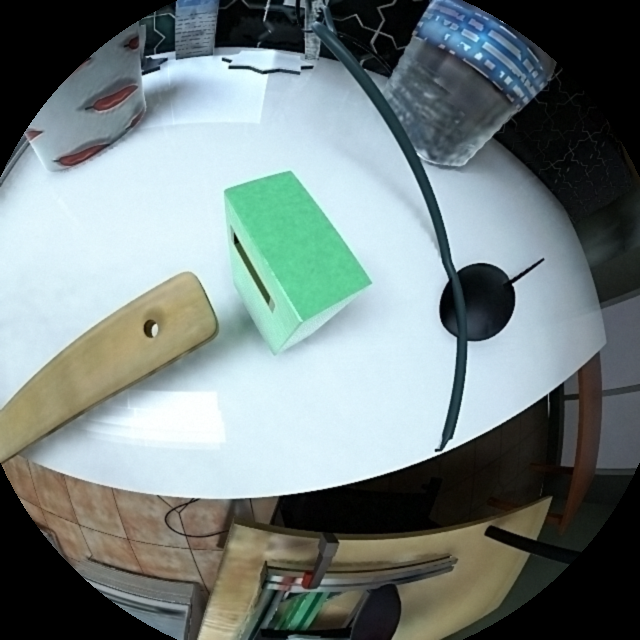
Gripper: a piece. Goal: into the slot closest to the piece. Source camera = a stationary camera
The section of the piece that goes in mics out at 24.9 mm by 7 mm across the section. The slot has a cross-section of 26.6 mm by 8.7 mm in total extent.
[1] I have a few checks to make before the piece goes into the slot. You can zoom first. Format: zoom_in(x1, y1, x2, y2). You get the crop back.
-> zoom_in(30, 130, 330, 430)
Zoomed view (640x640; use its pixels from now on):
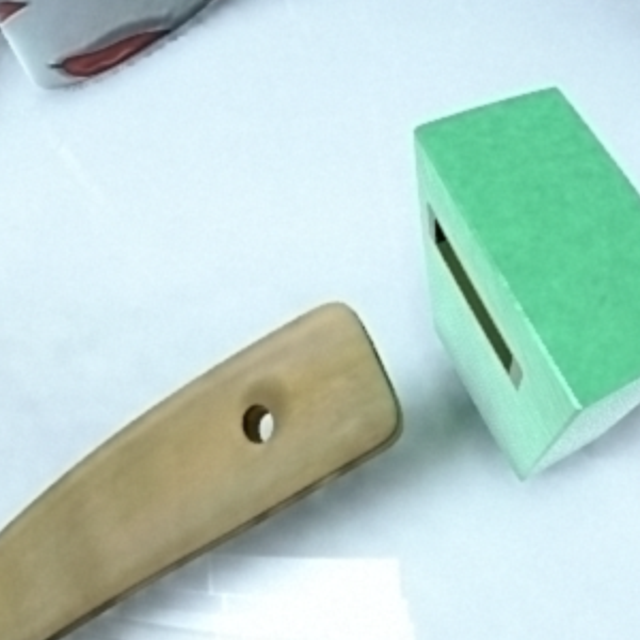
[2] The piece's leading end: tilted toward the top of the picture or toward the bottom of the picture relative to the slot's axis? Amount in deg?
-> 0°
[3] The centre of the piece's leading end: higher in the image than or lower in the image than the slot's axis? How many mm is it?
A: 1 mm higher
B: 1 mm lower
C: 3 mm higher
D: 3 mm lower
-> D
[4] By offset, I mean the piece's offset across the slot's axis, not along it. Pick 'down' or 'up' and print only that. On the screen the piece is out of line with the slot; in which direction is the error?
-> down
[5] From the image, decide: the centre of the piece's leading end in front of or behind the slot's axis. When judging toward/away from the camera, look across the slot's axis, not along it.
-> Behind
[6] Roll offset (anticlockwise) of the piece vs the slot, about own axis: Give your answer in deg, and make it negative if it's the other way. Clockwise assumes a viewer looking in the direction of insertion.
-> -4
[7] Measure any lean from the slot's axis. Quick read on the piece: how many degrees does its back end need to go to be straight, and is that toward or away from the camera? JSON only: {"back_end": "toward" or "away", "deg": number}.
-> {"back_end": "toward", "deg": 2}
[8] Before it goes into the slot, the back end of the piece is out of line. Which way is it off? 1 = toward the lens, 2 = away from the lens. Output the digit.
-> 2
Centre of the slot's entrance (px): (470, 294)
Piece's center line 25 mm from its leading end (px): (249, 433)
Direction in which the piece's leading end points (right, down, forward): [0.82, -0.46, 0.33]
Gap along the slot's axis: 17 mm
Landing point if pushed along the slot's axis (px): (472, 314)
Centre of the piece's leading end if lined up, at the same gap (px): (371, 342)
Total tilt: 2°
